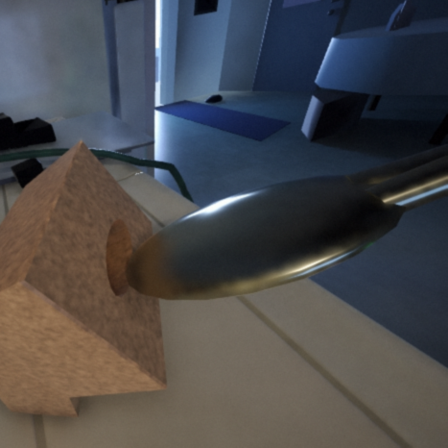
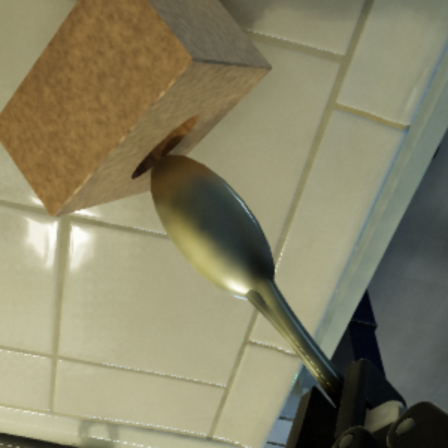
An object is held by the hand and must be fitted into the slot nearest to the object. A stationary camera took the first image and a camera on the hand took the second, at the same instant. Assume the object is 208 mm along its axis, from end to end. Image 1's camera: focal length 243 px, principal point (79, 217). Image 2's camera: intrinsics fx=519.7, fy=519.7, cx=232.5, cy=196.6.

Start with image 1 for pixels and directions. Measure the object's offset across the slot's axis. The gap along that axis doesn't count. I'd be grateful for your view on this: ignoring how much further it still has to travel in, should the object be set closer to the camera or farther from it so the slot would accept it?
farther

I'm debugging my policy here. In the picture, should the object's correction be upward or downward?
Upward

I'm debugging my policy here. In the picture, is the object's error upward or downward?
Downward

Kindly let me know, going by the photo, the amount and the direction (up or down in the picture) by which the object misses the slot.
Down, 6.6 mm

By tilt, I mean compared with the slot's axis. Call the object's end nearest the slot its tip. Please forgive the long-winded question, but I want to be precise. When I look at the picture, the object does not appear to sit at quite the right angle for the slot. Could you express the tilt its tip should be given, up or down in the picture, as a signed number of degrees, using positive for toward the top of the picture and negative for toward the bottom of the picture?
-2°

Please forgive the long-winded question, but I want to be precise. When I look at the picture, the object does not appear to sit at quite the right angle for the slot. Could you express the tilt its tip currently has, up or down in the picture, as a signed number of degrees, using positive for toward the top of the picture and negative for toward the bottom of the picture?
+2°

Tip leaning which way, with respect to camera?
Toward the camera.

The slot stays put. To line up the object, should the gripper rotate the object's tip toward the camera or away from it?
Rotate the tip 2° away from the camera.

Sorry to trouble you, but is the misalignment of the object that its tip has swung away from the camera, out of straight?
No
